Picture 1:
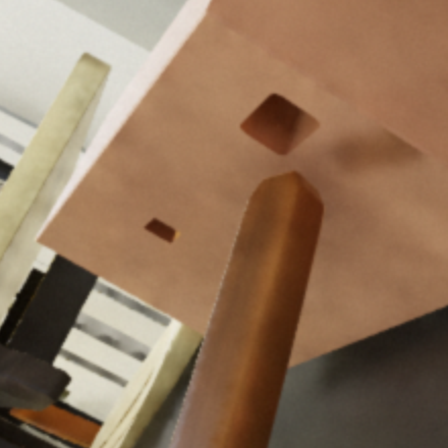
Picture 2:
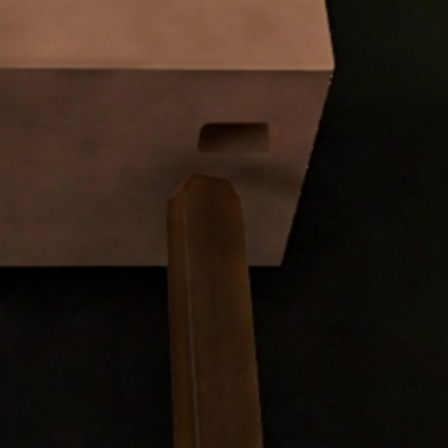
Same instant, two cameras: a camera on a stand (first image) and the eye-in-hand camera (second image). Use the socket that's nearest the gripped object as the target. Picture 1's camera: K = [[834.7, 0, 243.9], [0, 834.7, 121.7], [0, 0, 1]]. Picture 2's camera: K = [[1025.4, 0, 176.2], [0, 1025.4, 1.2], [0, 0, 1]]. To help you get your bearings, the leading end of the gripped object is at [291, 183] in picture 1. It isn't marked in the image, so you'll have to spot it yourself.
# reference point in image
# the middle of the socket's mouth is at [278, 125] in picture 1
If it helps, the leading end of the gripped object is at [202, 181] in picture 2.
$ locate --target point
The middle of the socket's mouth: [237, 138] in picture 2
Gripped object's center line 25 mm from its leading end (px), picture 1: [246, 350]
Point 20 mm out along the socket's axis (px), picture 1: [227, 246]
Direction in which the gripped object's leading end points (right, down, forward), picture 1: [0.26, -0.79, 0.56]
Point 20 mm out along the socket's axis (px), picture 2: [246, 262]
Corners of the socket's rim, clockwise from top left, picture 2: [199, 122], [280, 123], [273, 152], [196, 152]
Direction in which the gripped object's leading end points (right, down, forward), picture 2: [-0.03, -0.82, 0.57]
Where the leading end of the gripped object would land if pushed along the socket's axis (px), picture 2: [201, 160]
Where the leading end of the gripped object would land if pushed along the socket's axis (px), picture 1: [299, 163]
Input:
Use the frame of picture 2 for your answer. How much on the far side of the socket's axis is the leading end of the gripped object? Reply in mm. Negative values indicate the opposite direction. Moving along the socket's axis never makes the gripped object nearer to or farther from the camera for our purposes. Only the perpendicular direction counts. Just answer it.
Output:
6
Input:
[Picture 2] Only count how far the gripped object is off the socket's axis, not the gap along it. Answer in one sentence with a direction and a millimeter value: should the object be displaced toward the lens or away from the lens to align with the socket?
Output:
It should be displaced 6 mm toward the lens.
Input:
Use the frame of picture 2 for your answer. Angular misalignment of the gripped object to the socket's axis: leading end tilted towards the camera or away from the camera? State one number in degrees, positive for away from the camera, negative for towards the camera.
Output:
-5
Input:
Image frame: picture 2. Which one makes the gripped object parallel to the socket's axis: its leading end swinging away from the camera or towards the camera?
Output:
Away
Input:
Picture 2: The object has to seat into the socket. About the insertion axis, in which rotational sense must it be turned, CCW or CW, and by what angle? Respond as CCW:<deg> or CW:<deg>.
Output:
CCW:22
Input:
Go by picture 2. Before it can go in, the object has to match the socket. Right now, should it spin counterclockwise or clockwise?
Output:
counterclockwise
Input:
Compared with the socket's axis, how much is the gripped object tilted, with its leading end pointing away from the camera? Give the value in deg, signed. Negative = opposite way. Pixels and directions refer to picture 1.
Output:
-1
